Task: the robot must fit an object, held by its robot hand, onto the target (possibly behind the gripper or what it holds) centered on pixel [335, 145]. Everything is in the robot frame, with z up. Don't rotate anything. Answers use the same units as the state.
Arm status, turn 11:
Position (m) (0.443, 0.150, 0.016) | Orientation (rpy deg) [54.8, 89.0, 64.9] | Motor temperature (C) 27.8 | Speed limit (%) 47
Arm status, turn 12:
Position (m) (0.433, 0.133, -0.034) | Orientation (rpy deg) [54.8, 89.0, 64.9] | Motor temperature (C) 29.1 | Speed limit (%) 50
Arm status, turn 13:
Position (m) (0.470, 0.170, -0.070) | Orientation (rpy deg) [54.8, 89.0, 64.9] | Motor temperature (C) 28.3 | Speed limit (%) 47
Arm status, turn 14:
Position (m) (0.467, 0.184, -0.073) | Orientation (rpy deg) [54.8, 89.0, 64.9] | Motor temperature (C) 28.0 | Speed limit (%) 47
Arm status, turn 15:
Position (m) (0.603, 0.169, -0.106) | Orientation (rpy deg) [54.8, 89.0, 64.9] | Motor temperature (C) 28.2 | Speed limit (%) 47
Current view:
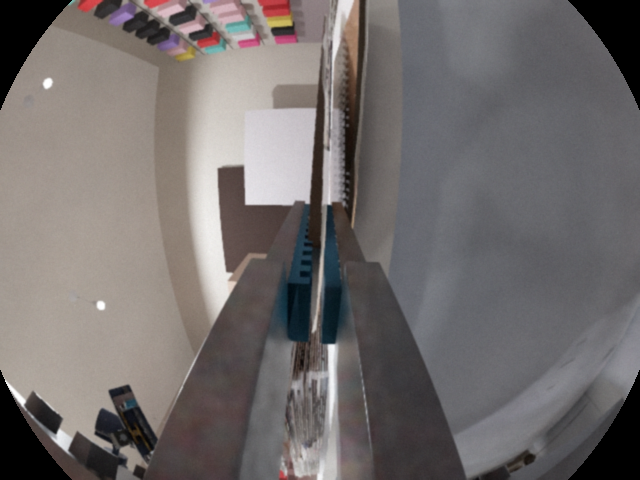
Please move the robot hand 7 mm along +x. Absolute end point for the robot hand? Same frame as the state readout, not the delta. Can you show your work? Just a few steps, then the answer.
Now at (0.603, 0.169, -0.106)
Move by (0.007, 0.000, 0.000)
x: 0.603 + 0.007 = 0.610
y: 0.169 + 0.000 = 0.169
z: -0.106 + 0.000 = -0.106
Final answer: (0.610, 0.169, -0.106)
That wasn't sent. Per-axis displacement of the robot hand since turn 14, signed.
(0.136, -0.015, -0.033)
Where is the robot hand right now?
(0.603, 0.169, -0.106)
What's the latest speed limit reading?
47%
